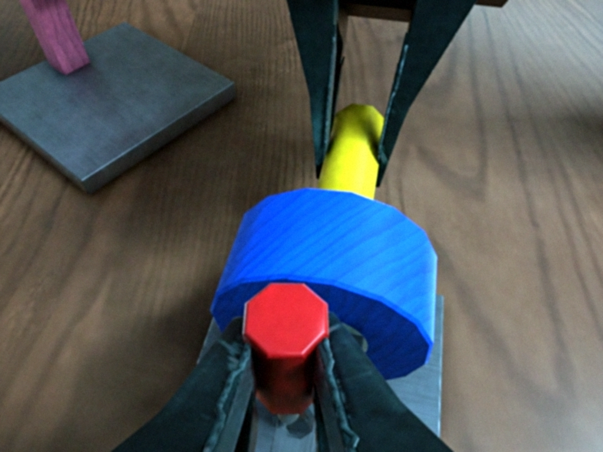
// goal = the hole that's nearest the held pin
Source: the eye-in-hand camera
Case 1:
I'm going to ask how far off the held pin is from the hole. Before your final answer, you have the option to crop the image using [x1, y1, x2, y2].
[230, 352, 330, 452]
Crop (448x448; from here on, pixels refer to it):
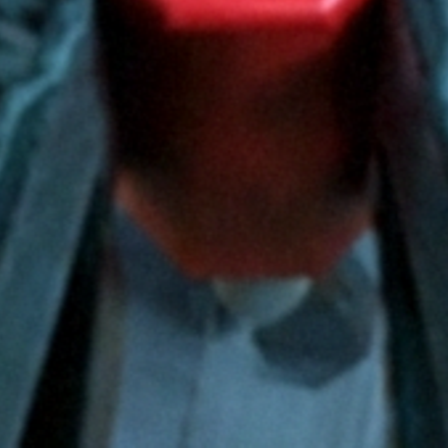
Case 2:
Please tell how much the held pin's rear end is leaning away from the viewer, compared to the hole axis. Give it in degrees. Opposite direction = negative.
2
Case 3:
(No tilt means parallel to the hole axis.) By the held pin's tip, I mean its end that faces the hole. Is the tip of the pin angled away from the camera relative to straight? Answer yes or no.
no
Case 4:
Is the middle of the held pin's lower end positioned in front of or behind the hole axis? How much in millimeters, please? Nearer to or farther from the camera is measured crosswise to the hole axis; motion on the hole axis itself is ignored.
0 mm
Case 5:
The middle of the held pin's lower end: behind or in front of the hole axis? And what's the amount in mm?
0 mm
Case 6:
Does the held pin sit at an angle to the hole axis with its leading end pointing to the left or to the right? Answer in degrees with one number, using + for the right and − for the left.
-1
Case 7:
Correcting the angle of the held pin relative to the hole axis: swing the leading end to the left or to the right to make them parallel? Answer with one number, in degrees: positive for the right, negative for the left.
1
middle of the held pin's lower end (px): [261, 304]
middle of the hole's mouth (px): [303, 307]
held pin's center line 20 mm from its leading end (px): [259, 183]
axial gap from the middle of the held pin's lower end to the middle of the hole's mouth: 2 mm
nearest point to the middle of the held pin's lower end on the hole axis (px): [303, 297]
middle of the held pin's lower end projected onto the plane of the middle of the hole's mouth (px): [262, 314]
